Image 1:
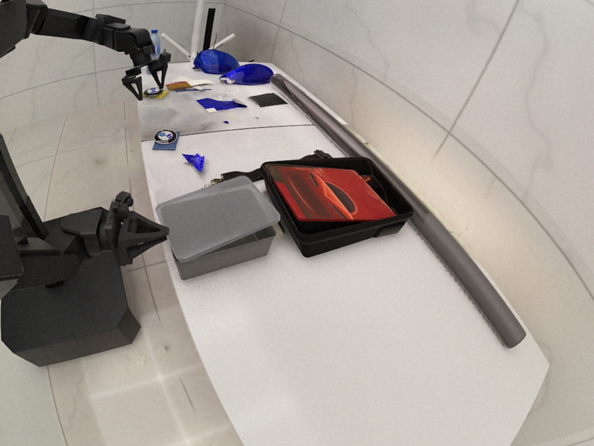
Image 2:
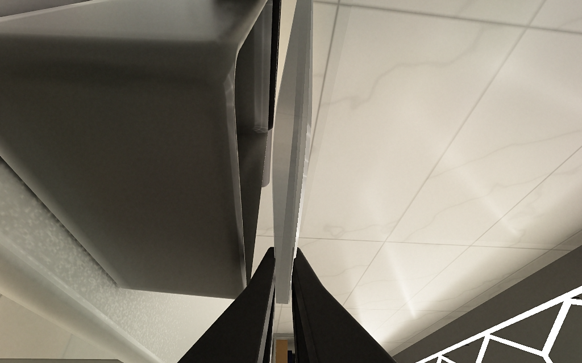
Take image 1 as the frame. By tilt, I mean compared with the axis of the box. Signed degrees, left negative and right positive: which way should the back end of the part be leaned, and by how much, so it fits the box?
+5°
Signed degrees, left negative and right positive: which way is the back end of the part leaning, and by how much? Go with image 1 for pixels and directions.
-5°
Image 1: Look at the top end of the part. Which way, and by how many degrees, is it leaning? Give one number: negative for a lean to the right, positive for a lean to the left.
+5°
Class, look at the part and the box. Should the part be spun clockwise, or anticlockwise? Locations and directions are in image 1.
clockwise
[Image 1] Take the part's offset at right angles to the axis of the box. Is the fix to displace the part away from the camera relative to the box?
Yes
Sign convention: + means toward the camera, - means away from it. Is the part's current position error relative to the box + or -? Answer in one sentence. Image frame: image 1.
The error is +.
